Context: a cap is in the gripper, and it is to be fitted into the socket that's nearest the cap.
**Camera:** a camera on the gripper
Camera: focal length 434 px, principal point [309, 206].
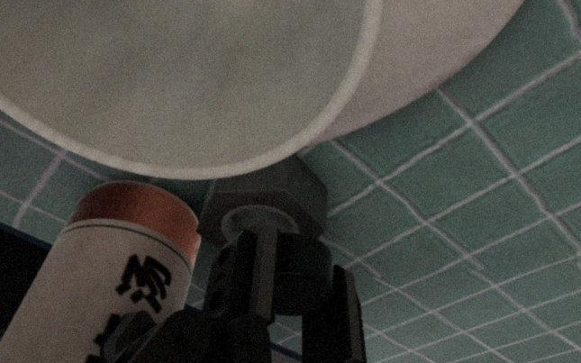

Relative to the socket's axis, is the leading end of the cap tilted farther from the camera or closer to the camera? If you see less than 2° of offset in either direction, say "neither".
neither

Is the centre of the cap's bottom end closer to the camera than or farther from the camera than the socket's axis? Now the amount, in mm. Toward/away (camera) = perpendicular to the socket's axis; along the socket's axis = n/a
Closer, 20.6 mm

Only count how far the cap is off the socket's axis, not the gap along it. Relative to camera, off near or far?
Near

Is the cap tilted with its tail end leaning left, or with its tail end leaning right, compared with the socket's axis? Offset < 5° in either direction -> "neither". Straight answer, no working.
neither

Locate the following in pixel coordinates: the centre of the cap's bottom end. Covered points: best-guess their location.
[292, 258]

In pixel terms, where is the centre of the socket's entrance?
[260, 231]

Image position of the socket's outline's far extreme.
[258, 251]

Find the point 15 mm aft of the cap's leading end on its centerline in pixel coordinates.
[288, 293]

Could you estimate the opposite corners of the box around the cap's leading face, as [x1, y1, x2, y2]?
[251, 232, 333, 280]

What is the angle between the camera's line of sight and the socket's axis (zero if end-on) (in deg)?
52°

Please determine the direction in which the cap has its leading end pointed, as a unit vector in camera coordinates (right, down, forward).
[0.05, -0.74, 0.67]

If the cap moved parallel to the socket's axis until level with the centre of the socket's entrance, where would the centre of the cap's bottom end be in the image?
[296, 204]

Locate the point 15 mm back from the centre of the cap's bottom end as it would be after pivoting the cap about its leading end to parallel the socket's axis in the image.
[289, 293]
